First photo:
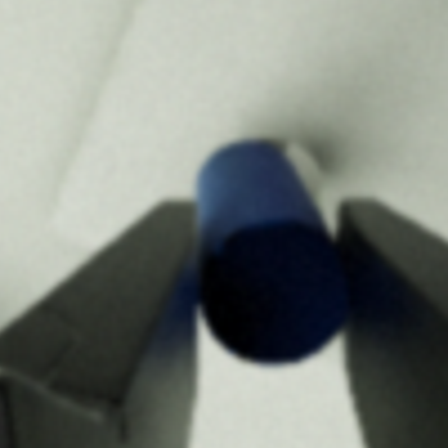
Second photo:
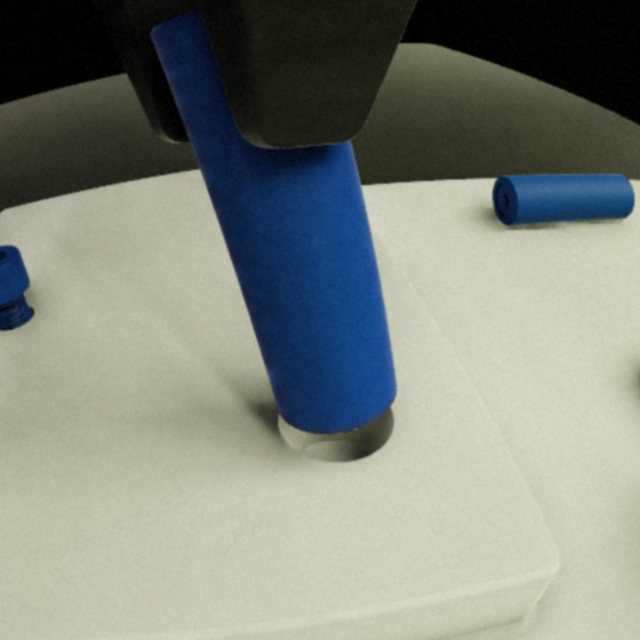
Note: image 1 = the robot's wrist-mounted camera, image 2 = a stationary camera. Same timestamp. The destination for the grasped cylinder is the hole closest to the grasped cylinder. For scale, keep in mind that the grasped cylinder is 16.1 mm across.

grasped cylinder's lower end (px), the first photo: [247, 191]
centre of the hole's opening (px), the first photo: [271, 190]
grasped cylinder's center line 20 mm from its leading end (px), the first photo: [256, 224]
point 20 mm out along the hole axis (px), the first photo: [257, 234]
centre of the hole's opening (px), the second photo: [336, 417]
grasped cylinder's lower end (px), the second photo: [337, 396]
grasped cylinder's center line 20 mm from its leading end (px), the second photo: [304, 258]
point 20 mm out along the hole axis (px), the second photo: [336, 300]
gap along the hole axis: 7.5 mm
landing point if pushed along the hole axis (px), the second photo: [336, 435]
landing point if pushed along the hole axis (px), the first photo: [253, 177]

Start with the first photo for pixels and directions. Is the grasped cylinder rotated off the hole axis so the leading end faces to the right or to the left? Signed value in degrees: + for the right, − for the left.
-8

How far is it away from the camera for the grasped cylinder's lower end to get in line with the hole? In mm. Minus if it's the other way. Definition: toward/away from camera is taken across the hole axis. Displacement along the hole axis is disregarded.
1.2

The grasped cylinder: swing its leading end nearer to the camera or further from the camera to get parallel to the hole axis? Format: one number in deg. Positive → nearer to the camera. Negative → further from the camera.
8

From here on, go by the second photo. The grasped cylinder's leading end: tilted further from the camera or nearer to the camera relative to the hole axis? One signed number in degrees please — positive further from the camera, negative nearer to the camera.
-5

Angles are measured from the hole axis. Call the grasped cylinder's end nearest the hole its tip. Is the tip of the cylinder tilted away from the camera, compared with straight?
No
